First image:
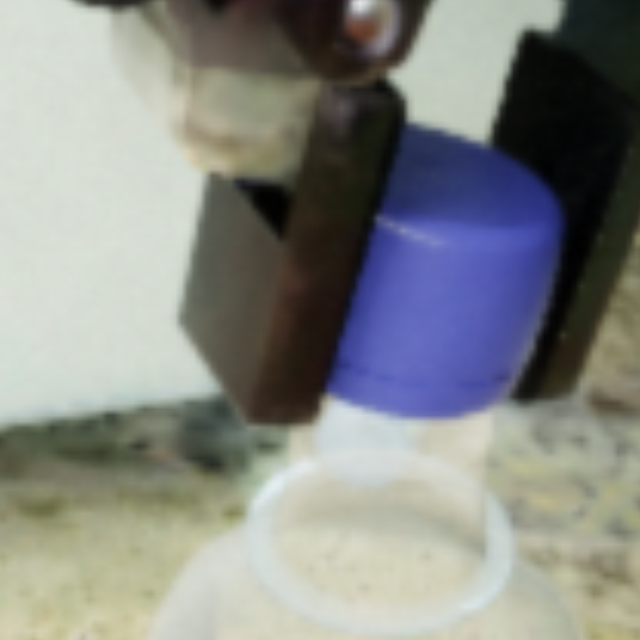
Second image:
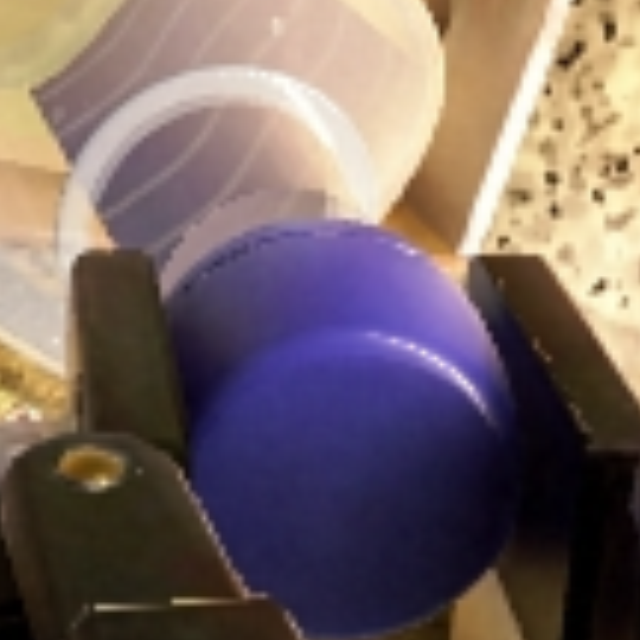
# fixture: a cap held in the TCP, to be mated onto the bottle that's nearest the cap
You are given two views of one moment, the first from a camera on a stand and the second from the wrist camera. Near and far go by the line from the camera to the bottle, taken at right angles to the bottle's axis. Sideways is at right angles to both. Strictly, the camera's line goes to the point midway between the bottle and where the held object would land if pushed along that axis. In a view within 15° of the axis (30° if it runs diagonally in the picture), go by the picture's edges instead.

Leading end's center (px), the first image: (388, 349)
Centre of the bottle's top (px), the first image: (393, 416)
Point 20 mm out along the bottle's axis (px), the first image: (408, 268)
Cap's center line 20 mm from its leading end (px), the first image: (432, 186)
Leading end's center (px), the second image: (307, 362)
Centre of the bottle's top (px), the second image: (274, 304)
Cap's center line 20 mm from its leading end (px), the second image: (343, 487)
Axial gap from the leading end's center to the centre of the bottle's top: 8.4 mm
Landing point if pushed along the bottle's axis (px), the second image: (278, 320)
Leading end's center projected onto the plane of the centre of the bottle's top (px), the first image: (383, 409)
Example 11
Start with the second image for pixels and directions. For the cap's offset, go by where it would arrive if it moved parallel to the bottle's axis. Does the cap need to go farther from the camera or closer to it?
Closer to the camera, by 1.7 mm.
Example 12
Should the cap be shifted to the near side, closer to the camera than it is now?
Yes
